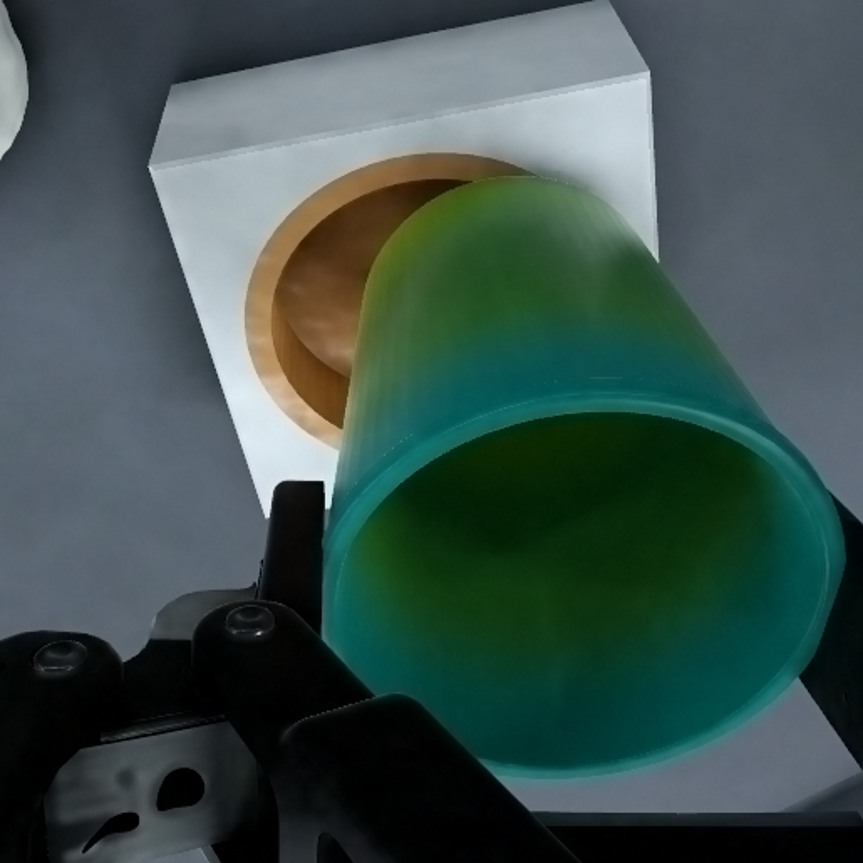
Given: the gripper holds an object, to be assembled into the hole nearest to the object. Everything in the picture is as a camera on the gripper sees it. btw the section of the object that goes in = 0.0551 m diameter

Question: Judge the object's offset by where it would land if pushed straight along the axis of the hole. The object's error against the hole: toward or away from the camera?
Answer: Toward
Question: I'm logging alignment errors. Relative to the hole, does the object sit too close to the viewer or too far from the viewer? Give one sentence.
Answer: It sits too close to the viewer.
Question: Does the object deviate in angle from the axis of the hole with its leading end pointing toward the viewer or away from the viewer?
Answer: Away
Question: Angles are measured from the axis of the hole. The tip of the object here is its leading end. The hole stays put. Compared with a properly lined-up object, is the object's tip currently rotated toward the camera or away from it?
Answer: The tip is rotated 3° away from the camera.
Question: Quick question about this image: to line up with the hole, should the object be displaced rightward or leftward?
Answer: It should be displaced leftward.
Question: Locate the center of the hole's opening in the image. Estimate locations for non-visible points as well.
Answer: [432, 325]
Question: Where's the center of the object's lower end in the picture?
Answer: [506, 305]
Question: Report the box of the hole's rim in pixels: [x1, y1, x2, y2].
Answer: [271, 180, 594, 448]
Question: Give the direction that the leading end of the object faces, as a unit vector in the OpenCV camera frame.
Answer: [-0.01, -0.55, 0.83]
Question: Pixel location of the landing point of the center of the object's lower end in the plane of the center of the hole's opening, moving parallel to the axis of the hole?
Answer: [504, 297]
